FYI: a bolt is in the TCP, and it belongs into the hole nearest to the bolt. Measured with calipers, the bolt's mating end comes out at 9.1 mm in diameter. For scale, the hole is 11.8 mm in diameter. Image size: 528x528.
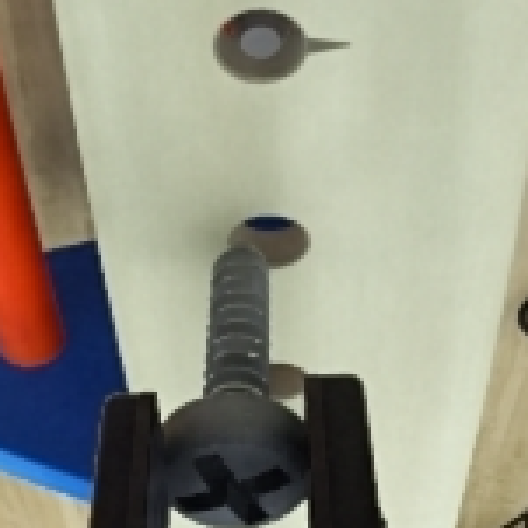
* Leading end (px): (241, 255)
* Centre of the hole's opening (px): (269, 243)
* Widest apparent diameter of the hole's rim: 76 px
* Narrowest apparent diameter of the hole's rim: 50 px
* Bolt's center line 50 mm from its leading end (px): (232, 490)
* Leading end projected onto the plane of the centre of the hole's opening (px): (241, 243)
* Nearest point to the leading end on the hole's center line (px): (269, 255)

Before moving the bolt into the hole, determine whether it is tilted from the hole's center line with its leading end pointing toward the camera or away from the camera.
Away

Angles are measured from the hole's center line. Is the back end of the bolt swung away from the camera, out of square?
No

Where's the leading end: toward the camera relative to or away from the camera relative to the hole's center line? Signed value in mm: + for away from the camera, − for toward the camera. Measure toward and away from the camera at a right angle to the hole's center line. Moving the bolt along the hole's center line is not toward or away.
0.1
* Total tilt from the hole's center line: 11°
